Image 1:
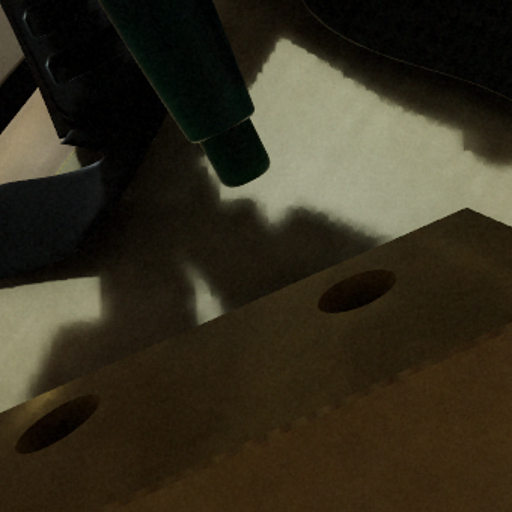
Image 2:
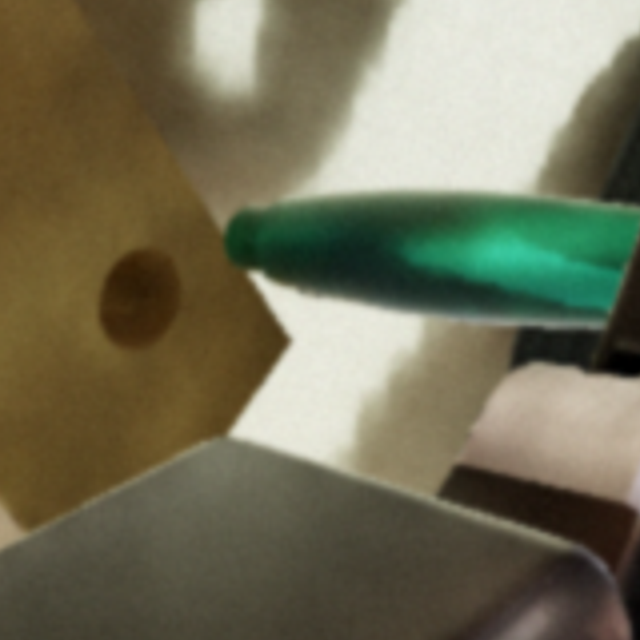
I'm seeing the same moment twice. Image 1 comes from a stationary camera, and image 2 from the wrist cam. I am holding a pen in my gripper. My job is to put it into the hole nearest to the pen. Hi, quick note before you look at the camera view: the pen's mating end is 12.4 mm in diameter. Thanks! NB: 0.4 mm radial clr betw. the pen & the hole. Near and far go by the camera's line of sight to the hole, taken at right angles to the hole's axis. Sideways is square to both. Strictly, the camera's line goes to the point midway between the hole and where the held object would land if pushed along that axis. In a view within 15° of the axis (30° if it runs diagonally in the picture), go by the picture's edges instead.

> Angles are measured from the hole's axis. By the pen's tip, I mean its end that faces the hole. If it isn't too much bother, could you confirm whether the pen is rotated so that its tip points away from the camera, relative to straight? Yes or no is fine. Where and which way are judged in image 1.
Yes
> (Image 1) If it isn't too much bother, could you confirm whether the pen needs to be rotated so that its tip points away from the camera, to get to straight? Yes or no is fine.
No
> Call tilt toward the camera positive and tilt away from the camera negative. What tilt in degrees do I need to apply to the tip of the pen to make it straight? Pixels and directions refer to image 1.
+2°
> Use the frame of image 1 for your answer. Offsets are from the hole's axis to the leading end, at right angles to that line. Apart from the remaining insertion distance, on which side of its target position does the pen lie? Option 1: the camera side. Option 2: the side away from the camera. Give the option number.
2
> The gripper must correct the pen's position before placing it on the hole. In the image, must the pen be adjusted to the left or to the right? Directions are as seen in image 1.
To the right
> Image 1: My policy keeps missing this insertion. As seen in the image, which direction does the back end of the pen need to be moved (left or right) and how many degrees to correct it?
Right, 3 degrees
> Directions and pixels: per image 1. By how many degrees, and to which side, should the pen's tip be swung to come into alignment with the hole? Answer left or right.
3 degrees, left
